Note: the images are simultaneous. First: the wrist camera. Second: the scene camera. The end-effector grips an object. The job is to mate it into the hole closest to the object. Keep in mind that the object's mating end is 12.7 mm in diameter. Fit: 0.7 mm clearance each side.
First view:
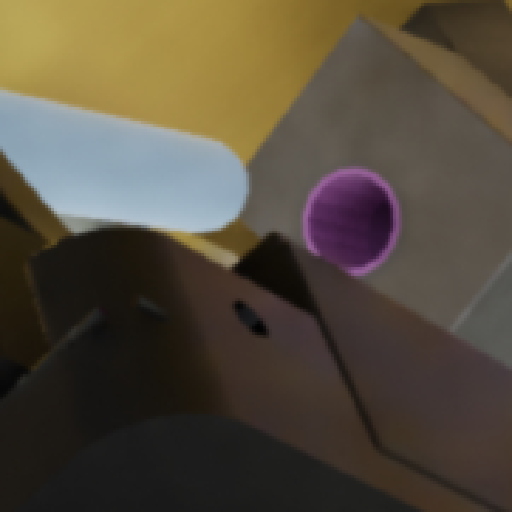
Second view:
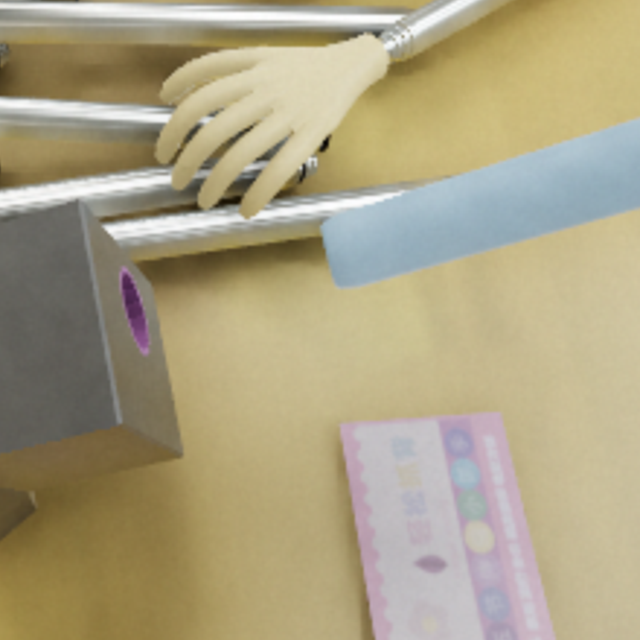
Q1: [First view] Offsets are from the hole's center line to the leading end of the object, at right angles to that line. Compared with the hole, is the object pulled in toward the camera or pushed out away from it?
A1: Pushed out
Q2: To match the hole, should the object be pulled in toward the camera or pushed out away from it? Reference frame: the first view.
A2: Pulled in
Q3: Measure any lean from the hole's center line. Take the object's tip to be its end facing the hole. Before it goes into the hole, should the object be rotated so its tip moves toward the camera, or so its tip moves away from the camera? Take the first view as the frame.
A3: It should be rotated so its tip moves toward the camera.
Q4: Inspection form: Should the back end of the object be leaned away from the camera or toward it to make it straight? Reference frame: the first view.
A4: The back end should be leaned 3.0° away from the camera.
